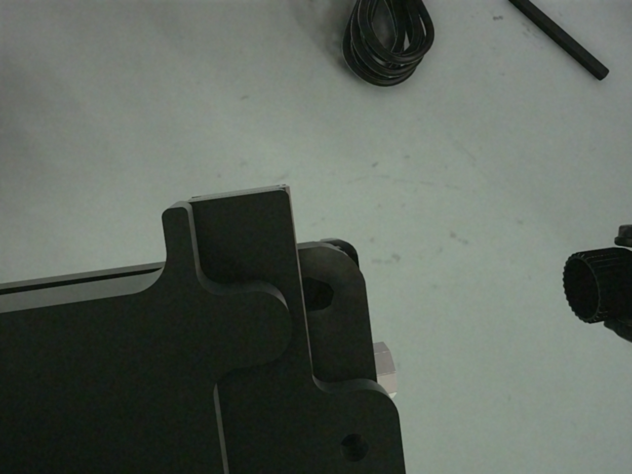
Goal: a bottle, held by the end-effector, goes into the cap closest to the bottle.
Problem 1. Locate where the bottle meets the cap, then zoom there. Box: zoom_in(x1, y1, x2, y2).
zoom_in(262, 104, 632, 474)
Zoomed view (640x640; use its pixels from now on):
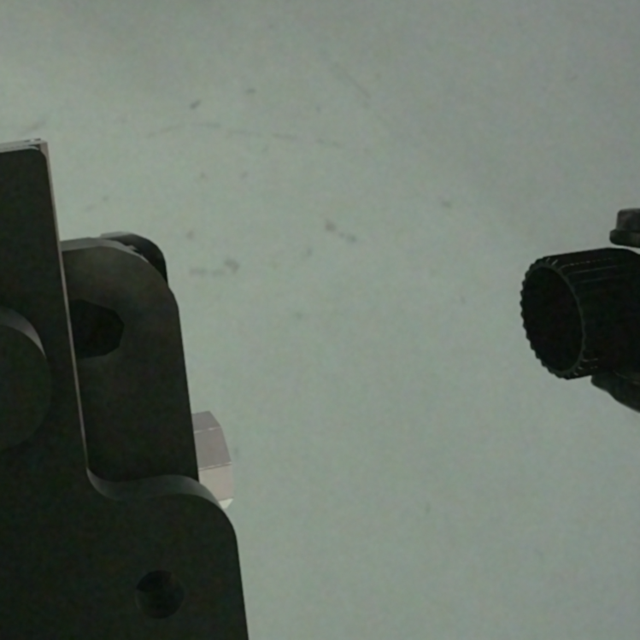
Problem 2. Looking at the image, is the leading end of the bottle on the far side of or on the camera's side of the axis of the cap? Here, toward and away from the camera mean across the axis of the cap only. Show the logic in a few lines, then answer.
Leading end at (218, 459), cap at (551, 319)
Gap along the axis ≈ 45.4 mm
Pushed straight in, it lands at (551, 394)
Its miss has a component of 17.5 px away from the camera
Scale that way ≈ 4.05 px/mm
Offset = 17.5 / 4.05 = 4.3 mm
=> far side
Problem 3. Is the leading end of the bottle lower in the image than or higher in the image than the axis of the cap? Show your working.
Leading end at (218, 459), cap at (551, 319)
Gap along the axis ≈ 45.4 mm
Pushed straight in, it lands at (551, 394)
Its miss has a component of 73.8 px down in the image
Scale that way ≈ 7.92 px/mm
Offset = 73.8 / 7.92 = 9.3 mm
=> lower
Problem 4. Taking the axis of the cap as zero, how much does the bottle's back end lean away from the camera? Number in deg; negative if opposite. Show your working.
If it were straight, the bottle would be seen about 75° from end-on
It's seen about 75° from end-on
Its back end leans 75 - 75 = 0°
=> 0
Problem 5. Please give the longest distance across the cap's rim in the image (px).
106
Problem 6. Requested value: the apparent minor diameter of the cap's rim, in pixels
55
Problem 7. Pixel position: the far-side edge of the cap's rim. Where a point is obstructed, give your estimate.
(525, 325)
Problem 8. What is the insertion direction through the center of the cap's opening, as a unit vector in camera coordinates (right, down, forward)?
[0.97, -0.15, 0.19]
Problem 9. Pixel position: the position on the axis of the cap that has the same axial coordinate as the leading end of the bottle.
(211, 380)
